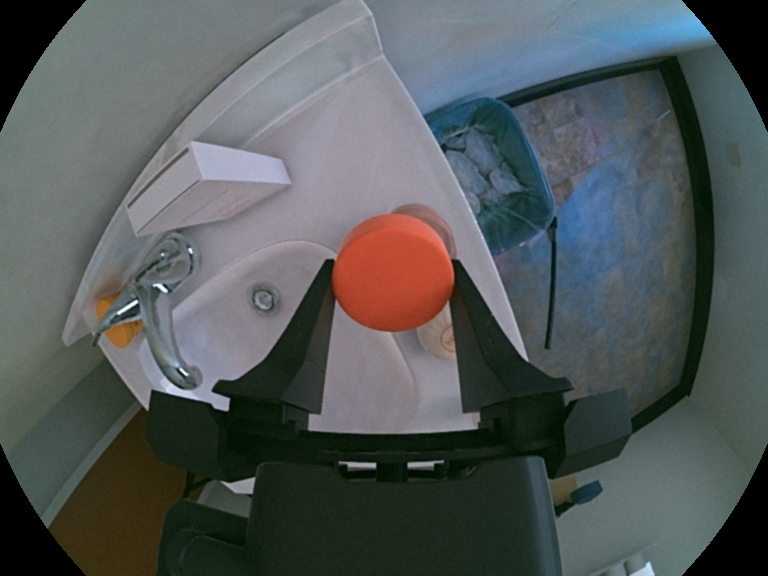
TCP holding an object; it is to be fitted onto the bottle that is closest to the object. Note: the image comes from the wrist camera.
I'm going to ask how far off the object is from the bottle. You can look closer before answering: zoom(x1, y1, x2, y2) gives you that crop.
zoom(310, 140, 510, 340)
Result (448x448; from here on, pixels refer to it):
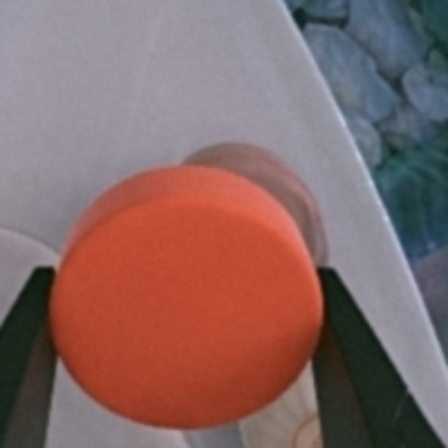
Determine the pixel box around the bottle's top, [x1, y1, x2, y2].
[146, 168, 328, 344]
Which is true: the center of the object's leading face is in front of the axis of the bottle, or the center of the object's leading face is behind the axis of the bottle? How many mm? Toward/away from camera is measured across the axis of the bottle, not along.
In front, 1.2 mm
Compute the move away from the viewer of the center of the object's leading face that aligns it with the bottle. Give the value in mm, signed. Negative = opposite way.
1.2
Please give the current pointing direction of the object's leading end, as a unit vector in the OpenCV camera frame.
[0.00, -0.53, 0.84]
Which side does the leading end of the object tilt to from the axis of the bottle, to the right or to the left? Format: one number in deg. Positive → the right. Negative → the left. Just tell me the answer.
-5
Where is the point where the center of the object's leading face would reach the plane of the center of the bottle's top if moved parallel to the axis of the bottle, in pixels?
[190, 252]
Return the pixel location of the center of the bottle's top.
[237, 259]
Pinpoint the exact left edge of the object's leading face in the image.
[59, 285]
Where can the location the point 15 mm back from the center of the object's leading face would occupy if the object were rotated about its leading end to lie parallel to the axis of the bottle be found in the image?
[180, 309]
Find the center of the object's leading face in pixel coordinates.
[184, 285]
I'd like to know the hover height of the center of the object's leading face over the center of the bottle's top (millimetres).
28.0 mm
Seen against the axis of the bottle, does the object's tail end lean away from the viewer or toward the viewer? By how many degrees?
Away, 10°
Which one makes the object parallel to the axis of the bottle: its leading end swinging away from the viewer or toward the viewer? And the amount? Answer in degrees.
Away, 10°
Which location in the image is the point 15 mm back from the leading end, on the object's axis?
[186, 320]
